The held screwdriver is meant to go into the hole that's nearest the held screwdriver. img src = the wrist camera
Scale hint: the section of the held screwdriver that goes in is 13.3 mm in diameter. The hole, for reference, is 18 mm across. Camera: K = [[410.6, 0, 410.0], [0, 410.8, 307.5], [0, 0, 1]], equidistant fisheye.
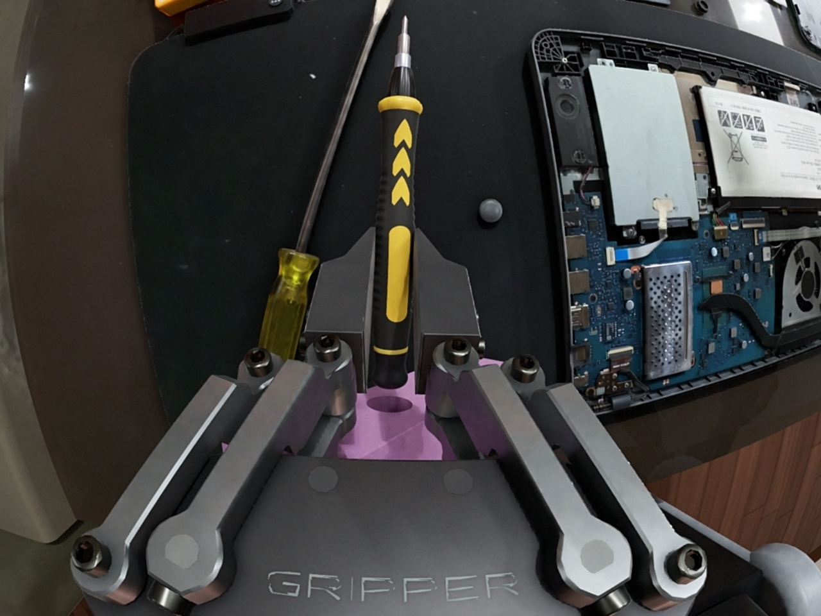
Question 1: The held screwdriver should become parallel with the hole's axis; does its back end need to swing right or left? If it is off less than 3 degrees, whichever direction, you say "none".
none

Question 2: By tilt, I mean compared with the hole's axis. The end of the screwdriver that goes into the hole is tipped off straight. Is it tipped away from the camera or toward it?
away

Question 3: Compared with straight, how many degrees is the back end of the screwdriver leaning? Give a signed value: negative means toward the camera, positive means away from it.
-4.5°

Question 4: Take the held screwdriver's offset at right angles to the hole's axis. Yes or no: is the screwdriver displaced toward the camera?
Yes

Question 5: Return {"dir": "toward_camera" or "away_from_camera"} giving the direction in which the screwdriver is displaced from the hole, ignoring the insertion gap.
{"dir": "toward_camera"}
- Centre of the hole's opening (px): (389, 403)
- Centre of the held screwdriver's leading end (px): (389, 384)
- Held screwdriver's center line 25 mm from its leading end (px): (391, 317)
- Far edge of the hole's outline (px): (389, 395)
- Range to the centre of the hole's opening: 16.2 cm
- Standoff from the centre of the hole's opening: 11.1 mm
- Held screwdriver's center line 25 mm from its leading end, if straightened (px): (392, 316)
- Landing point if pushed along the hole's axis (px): (388, 413)
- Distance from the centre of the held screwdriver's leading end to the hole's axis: 9.8 mm
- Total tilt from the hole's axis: 4.6 degrees
